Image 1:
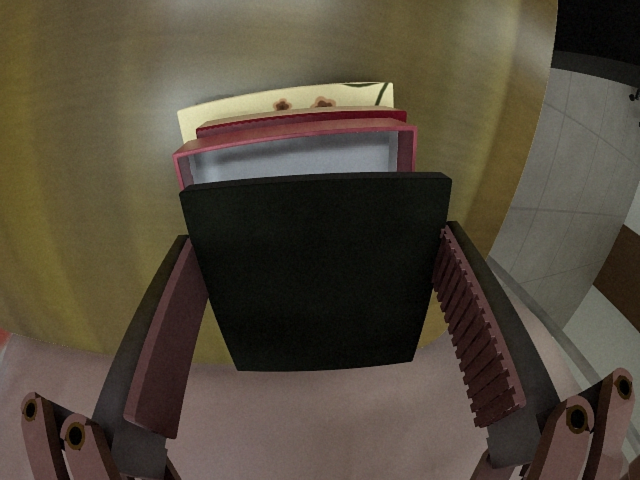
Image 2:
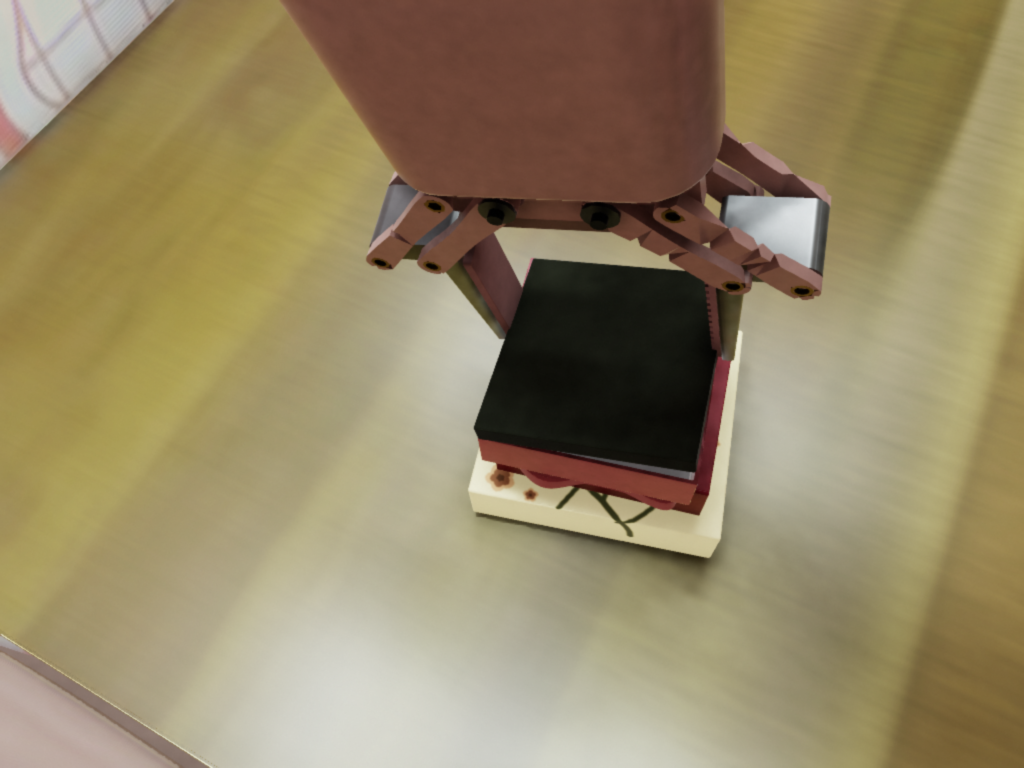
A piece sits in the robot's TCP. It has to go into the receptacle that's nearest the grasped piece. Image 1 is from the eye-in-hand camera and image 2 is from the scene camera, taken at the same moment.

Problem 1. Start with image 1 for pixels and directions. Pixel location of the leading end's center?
(320, 286)

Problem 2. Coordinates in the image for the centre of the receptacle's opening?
(310, 247)

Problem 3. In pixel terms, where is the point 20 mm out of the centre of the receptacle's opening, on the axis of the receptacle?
(321, 281)

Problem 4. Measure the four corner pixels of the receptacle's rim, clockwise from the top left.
(175, 157), (414, 129), (395, 303), (233, 333)

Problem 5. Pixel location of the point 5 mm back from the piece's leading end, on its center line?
(321, 296)

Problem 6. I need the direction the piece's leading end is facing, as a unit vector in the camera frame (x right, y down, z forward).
[-0.03, -0.48, 0.88]

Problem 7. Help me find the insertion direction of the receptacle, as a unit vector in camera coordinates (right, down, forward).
[-0.20, -0.52, 0.83]

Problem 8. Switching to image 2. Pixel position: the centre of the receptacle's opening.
(607, 362)

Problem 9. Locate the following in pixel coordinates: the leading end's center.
(607, 361)

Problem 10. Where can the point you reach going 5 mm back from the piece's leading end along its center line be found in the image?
(606, 353)

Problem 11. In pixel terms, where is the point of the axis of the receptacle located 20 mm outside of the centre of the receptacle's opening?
(610, 334)

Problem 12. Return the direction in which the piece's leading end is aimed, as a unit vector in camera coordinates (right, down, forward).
[0.19, 0.56, 0.81]

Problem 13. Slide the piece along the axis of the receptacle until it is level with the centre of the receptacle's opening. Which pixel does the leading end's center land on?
(605, 379)

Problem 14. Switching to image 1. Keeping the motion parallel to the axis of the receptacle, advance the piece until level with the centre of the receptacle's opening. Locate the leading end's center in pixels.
(313, 263)

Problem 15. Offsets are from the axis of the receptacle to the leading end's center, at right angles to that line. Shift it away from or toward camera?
Toward

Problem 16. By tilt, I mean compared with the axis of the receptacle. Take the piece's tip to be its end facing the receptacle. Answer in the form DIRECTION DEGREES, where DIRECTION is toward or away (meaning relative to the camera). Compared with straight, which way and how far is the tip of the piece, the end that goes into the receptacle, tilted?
away 6

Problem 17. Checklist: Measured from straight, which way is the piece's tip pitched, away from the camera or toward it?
The tip is pitched 6° away from the camera.

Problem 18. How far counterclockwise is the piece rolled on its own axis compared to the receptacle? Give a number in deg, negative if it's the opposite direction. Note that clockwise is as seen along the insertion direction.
-1

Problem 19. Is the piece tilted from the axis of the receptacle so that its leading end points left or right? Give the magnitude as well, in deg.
9° right

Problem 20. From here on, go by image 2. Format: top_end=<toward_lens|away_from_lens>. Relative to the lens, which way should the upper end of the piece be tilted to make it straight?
top_end=toward_lens

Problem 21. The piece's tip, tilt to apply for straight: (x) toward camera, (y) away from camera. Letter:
y
